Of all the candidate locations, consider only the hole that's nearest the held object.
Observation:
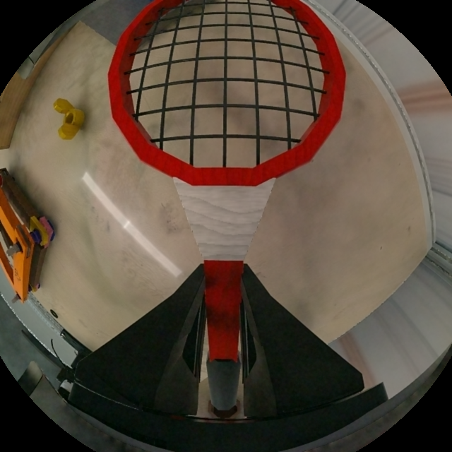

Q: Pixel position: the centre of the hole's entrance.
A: [224, 407]
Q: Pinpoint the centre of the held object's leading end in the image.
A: [223, 400]
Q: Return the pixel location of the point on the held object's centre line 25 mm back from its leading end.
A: [223, 391]
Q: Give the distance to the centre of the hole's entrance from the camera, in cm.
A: 21.7 cm
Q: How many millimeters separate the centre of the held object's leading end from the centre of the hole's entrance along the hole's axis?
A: Hard to tell when looking along the axis: probably 0 to 23 mm. A look from the side would help.
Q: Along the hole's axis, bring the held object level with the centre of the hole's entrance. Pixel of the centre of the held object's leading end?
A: [224, 401]
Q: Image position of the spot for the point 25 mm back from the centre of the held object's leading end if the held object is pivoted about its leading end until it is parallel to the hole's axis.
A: [222, 394]
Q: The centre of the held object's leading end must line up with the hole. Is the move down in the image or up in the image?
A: Down
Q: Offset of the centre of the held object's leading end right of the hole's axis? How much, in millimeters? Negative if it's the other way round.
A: -0.1
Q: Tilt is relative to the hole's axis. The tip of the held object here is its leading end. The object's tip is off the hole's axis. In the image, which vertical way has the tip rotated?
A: Down
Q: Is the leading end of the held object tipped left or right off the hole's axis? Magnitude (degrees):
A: Left, 3.4°
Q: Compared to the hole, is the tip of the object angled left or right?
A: Left.
